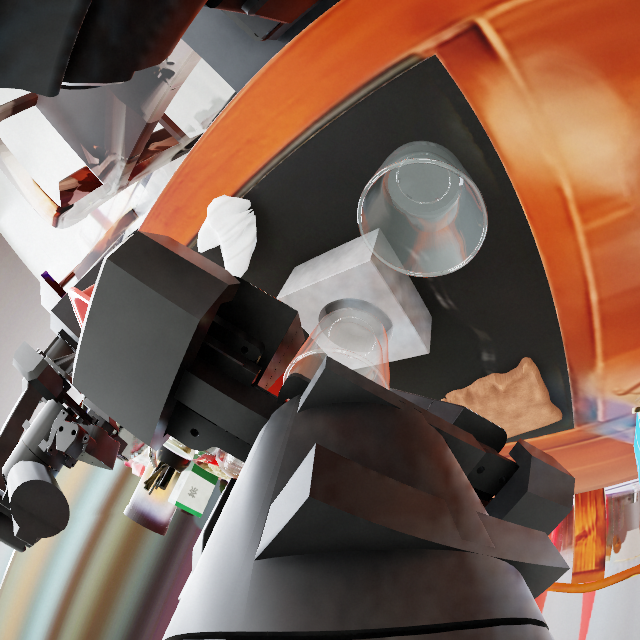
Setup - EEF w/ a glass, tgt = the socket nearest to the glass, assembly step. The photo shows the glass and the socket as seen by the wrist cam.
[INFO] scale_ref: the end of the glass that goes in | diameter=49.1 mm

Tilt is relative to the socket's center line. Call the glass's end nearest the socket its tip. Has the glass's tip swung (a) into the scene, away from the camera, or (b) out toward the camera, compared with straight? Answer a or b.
a
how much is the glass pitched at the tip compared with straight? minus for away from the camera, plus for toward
-18°
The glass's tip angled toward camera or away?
away
